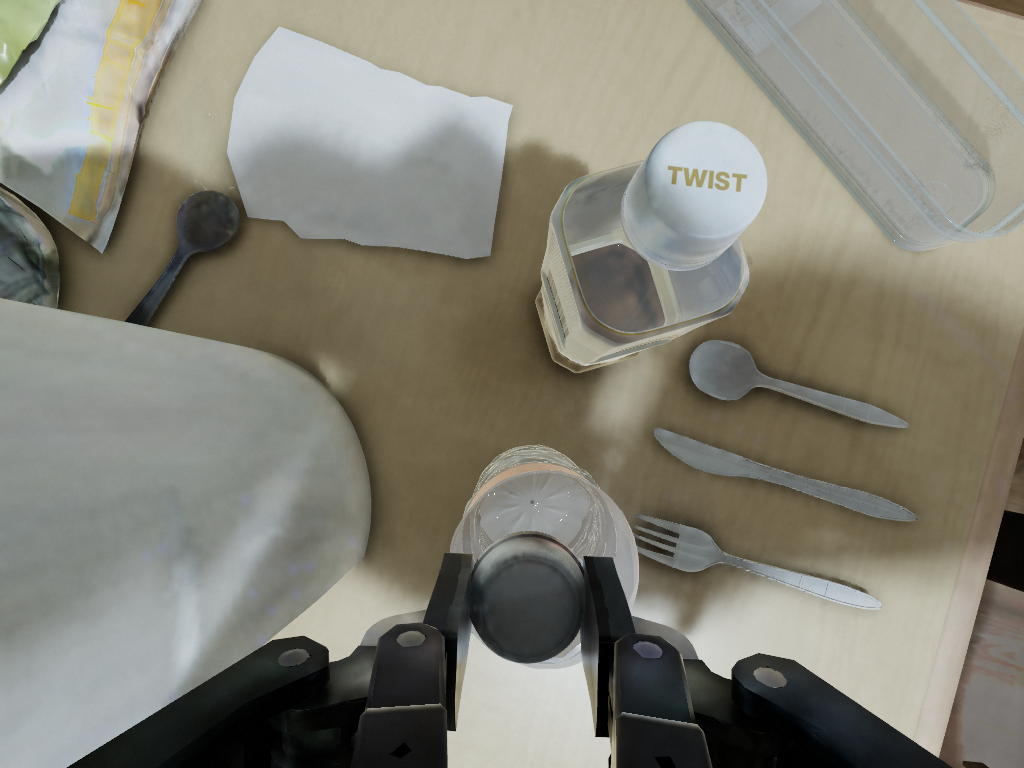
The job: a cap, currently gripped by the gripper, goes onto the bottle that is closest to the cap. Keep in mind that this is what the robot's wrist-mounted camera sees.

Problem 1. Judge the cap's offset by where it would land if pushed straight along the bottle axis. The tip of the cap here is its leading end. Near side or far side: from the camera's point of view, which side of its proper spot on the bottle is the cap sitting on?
Near side
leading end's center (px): (527, 591)
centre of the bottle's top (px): (549, 617)
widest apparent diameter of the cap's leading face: 122 px
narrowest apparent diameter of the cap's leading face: 119 px
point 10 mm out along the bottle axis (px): (552, 632)
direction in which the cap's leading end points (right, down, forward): [0.00, 0.02, 1.00]
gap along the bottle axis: 8.7 mm
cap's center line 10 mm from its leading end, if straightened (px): (528, 605)
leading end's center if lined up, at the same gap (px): (552, 630)
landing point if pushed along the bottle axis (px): (526, 581)
